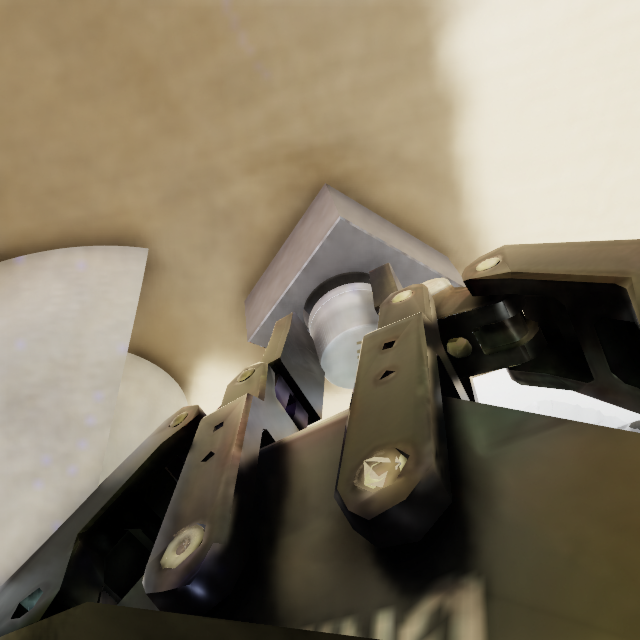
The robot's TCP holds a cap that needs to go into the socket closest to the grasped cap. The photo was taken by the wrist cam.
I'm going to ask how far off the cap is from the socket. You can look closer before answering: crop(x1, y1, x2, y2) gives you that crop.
crop(250, 220, 430, 400)
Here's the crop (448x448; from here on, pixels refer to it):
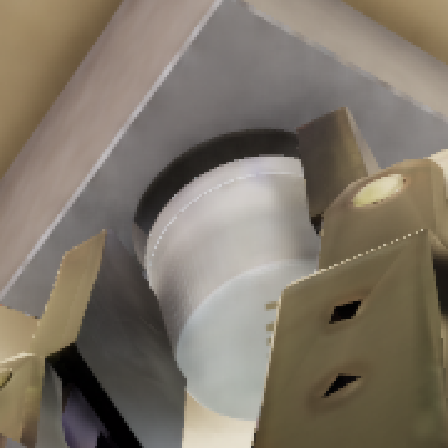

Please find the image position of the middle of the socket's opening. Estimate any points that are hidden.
(240, 219)

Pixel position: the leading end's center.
(251, 246)

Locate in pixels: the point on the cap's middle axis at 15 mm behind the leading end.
(274, 312)

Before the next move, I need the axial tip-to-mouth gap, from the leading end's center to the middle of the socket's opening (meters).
0.0052 m

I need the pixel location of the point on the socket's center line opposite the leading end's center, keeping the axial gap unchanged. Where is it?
(248, 242)

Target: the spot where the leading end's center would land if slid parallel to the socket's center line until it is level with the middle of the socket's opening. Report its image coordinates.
(243, 224)

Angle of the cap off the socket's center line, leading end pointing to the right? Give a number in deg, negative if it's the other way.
0

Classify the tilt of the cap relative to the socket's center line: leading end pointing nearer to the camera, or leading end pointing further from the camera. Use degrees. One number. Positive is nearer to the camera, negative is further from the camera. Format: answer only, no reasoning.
-3

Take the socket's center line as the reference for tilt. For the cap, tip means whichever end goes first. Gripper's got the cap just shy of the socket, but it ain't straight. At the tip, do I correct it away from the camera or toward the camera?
Toward

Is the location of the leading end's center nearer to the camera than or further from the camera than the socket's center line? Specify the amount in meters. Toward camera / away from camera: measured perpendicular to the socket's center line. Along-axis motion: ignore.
further, 0.0011 m
